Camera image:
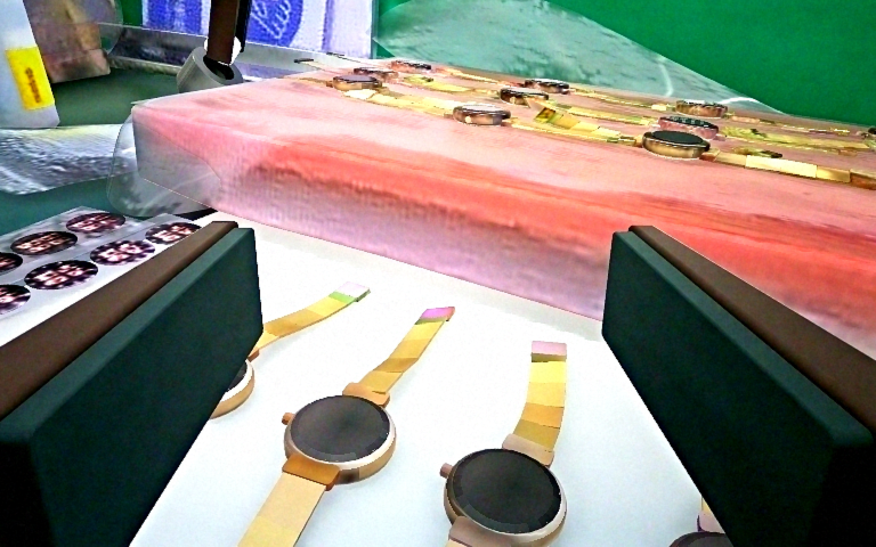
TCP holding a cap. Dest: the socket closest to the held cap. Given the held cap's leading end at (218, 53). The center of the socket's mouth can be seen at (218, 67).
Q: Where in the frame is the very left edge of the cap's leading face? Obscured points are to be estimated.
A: (204, 42)
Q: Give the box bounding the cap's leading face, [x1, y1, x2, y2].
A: [204, 41, 232, 65]
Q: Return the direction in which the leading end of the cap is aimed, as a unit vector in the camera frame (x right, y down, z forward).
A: [-0.69, 0.56, 0.46]
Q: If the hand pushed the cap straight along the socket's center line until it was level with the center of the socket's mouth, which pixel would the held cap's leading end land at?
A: (212, 62)
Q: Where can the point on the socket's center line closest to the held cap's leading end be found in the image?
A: (224, 58)
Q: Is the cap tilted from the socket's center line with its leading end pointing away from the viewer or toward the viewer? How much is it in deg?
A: toward, 1.2°
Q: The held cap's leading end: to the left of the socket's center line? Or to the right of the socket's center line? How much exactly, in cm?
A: left, 0.68 cm
